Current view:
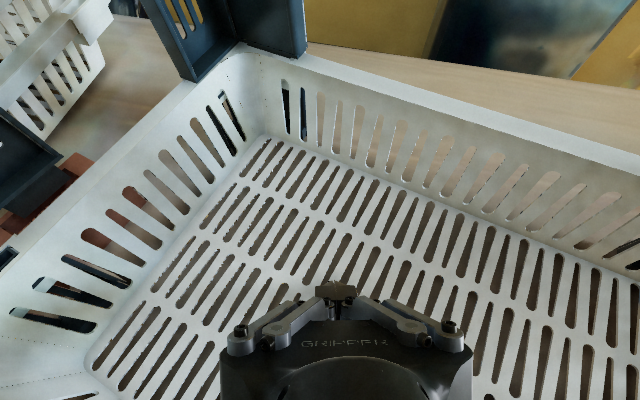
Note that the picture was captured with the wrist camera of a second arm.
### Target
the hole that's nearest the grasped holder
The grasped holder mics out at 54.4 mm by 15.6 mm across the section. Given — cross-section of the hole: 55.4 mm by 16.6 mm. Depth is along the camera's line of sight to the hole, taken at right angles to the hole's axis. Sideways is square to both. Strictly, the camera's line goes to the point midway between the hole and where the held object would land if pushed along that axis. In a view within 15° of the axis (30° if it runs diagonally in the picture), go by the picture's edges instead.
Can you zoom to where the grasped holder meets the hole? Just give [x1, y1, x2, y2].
[0, 130, 140, 270]
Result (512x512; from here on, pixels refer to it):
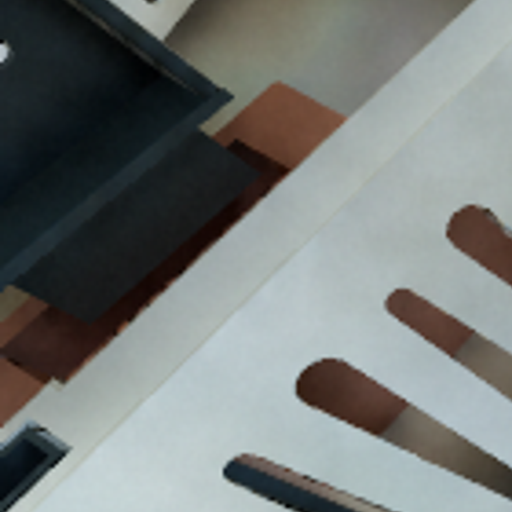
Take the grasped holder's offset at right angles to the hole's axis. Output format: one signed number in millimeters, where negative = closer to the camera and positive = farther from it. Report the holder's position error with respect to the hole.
-4.1
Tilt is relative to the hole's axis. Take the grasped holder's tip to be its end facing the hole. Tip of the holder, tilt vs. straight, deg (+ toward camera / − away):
3°
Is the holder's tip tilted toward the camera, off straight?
Yes.
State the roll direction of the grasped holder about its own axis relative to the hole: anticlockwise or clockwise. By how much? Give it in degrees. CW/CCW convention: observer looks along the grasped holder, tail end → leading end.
2° clockwise
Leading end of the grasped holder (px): (165, 237)
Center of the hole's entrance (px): (149, 256)
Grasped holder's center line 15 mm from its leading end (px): (97, 195)
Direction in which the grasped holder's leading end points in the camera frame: [0.05, 0.50, 0.86]
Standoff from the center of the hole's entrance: 0.41 cm
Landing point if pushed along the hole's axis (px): (182, 247)
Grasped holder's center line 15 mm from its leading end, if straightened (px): (98, 197)
